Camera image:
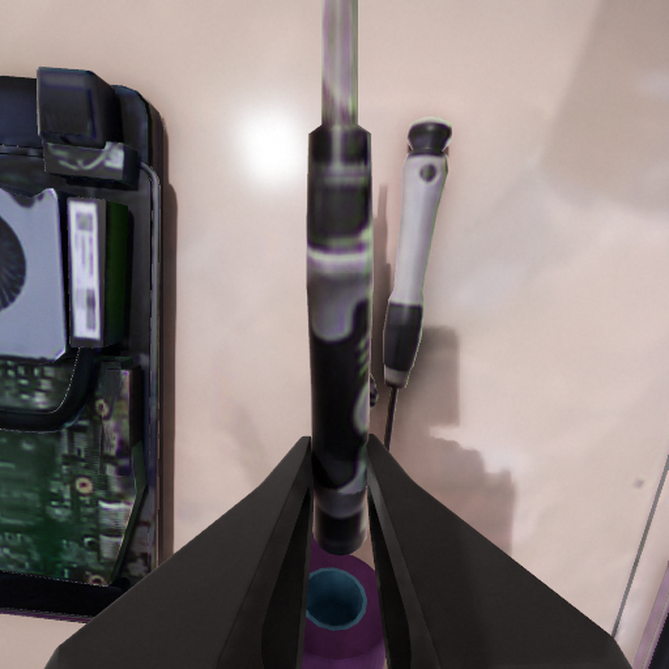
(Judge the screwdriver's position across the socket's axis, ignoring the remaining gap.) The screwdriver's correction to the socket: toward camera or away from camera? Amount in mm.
Toward camera, 8.9 mm.
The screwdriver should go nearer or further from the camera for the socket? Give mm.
Nearer, 8.9 mm.
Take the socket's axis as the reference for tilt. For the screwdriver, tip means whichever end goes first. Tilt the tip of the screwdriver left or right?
Left
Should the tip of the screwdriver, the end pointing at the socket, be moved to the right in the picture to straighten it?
No
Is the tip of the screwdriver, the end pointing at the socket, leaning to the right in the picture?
Yes
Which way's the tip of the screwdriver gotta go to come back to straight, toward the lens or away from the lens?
Toward
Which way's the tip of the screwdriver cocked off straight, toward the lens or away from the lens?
Away
